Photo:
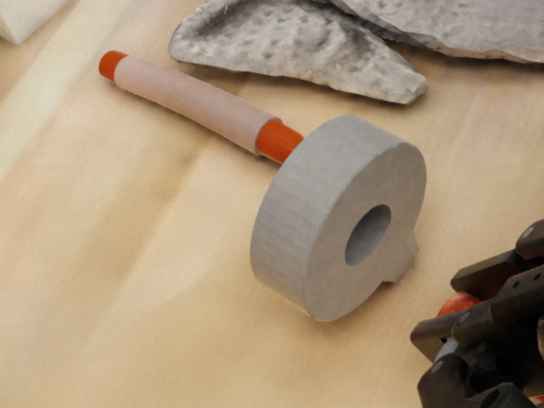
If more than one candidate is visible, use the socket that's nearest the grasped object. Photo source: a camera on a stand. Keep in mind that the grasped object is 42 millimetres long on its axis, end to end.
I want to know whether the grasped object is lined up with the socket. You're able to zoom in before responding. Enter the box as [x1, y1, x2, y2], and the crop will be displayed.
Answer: [220, 140, 470, 390]
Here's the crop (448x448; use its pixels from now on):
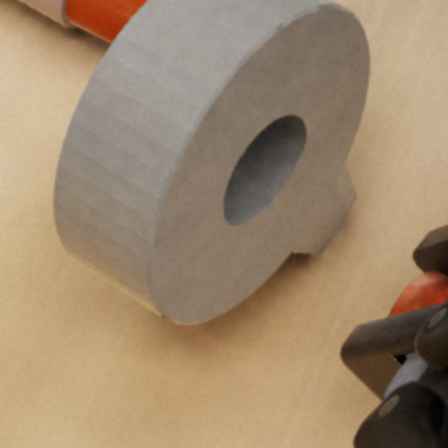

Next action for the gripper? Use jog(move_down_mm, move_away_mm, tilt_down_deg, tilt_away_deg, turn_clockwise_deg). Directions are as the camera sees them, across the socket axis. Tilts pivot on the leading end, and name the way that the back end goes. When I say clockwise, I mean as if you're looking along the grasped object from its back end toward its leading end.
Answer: jog(-9.5, -10.4, 3, 5, 0)

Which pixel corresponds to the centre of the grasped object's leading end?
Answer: (411,316)

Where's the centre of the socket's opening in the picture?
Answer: (266,169)

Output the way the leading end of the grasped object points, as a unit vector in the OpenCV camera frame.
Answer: [-0.73, -0.37, 0.57]

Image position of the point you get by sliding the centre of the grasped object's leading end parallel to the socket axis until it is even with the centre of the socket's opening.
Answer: (259,226)
